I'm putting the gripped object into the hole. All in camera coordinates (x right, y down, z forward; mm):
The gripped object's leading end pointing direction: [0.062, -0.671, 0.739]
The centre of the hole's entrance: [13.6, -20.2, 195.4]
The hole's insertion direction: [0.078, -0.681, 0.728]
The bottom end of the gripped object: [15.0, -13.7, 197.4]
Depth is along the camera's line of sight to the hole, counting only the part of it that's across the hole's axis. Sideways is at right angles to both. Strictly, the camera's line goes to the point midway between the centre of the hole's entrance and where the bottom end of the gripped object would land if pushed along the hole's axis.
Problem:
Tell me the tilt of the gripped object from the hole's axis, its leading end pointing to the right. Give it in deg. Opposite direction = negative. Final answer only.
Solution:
-1

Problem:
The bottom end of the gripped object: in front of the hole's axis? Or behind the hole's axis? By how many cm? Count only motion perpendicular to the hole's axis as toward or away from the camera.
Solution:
behind, 0.61 cm

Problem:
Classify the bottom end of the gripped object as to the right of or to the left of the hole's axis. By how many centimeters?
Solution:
right, 0.15 cm

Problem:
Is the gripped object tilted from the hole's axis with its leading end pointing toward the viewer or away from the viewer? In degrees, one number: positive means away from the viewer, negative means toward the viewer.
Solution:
1
